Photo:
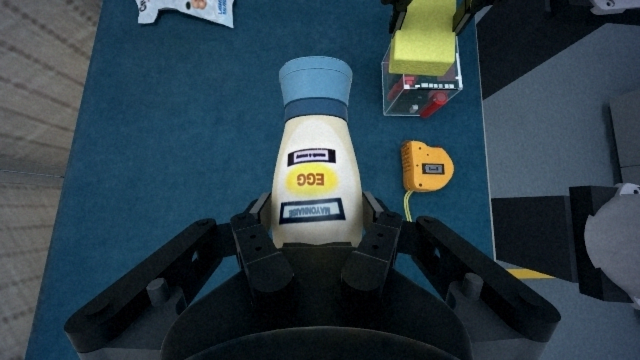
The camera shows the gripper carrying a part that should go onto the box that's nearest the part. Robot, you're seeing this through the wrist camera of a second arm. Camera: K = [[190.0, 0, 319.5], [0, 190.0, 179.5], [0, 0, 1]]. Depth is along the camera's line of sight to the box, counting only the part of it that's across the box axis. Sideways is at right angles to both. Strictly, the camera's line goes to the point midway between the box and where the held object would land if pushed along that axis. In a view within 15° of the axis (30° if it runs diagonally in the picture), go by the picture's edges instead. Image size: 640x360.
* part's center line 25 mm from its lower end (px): (425,25)
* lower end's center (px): (417,43)
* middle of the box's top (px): (430,55)
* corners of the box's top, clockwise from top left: (400,20), (456,22), (463,90), (403,89)

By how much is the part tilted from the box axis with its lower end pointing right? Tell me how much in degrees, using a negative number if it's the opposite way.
6
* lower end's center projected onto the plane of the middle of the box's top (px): (415,46)
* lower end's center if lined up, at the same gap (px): (432,52)
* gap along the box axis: 4.4 mm

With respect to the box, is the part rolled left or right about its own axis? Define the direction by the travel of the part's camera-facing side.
left

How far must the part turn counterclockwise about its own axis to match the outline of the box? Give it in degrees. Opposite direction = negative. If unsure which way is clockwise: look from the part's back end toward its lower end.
7

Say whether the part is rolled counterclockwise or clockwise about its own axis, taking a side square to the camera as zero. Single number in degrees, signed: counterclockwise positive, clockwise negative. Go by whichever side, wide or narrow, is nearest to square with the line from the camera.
19
